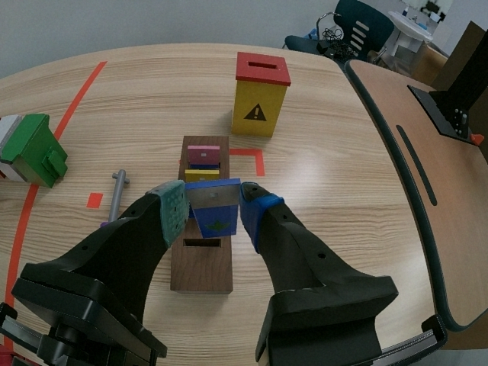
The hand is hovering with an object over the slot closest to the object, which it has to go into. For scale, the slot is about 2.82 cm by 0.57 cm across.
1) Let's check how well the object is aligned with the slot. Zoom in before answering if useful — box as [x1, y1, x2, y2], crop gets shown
[150, 140, 260, 250]
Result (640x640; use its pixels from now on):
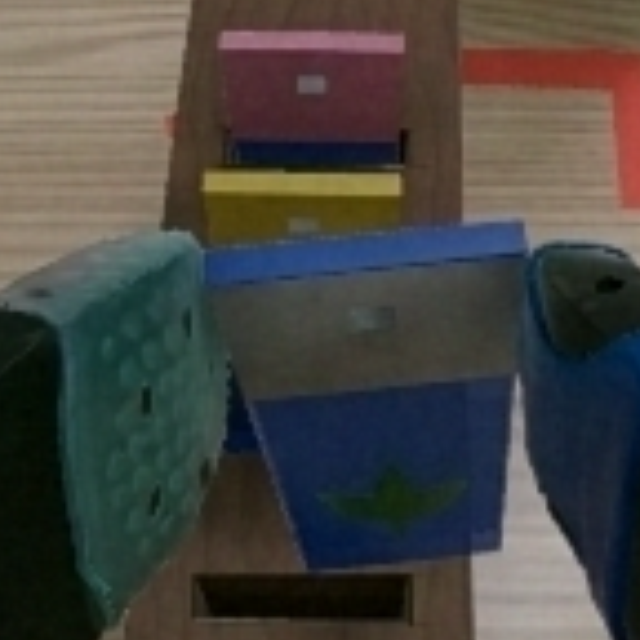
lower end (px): (402, 551)
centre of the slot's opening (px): (299, 599)
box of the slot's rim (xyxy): [189, 573, 409, 623]
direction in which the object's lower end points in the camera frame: [-0.06, 0.52, 0.85]
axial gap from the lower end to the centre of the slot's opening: 3.3 mm
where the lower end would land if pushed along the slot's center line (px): (402, 559)
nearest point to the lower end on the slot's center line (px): (297, 592)
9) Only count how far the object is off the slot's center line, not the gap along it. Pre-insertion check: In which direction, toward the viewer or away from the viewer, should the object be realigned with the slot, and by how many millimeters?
Toward the viewer, 4.6 mm
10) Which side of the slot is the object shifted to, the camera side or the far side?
The far side, 4.6 mm.
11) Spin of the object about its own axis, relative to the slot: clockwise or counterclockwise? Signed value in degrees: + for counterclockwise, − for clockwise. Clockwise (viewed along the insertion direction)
+5.6
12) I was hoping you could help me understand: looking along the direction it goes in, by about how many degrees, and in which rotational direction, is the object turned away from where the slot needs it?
5.6° counterclockwise
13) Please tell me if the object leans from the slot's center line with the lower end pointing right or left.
right
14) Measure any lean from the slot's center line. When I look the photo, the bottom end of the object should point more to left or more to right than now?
left
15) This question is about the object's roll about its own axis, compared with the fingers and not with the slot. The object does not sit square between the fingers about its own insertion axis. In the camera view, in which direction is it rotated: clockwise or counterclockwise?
Counterclockwise
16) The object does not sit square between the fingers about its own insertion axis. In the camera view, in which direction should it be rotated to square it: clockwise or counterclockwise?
Clockwise
